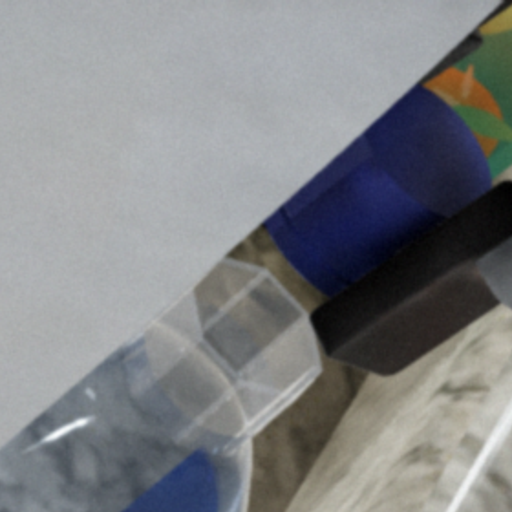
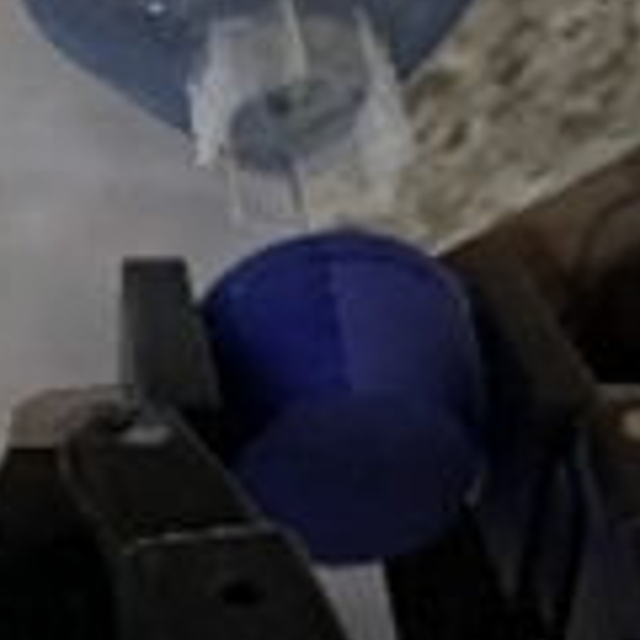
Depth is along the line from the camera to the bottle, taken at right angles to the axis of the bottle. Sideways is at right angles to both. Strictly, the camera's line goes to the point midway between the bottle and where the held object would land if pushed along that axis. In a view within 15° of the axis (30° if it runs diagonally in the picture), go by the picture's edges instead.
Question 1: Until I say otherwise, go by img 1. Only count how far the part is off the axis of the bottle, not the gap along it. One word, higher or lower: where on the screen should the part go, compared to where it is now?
lower
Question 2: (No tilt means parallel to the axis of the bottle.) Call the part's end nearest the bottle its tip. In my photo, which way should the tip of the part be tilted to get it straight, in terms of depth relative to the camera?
Away from the camera
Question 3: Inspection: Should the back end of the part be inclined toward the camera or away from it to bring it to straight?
The back end should be inclined 2.5° toward the camera.
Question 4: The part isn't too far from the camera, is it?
No, it isn't.
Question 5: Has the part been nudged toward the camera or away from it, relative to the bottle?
Toward it
